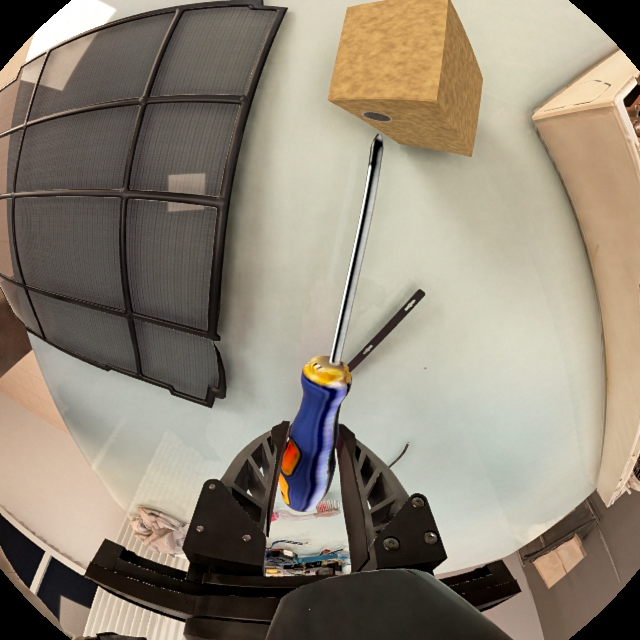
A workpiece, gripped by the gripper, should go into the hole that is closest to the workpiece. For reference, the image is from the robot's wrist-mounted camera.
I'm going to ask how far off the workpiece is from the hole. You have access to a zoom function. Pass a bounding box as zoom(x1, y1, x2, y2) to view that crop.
zoom(330, 110, 430, 210)
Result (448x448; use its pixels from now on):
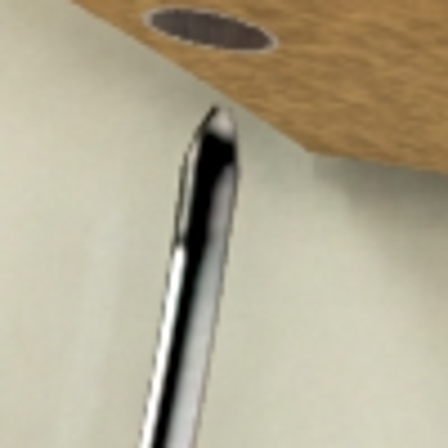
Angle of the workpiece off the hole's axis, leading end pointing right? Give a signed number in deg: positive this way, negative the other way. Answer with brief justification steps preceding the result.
Leading end at (221, 107)
20 mm back along its center line: (183, 318)
If it were straight, that would be at (180, 320)
The difference has a component of 2.0 px right
At about 11.74 px/mm, that's 2.0 / 11.74 = 0.2 mm
Its back end leans asin(0.2 / 20) = 1° that way, so its leading end points left
So: -1
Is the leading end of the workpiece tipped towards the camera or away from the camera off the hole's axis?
away
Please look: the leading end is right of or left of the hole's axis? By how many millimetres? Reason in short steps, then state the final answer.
Leading end at (221, 107), hole at (210, 30)
Gap along the axis ≈ 7.2 mm
Pushed straight in, it lands at (235, 34)
Its miss has a component of 24.7 px right
Scale that way ≈ 11.69 px/mm
Offset = 24.7 / 11.69 = 2.1 mm
So: right, 2.1 mm
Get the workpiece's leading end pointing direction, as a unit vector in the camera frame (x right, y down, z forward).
[0.17, -0.93, -0.33]
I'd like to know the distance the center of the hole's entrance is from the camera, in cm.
11.8 cm
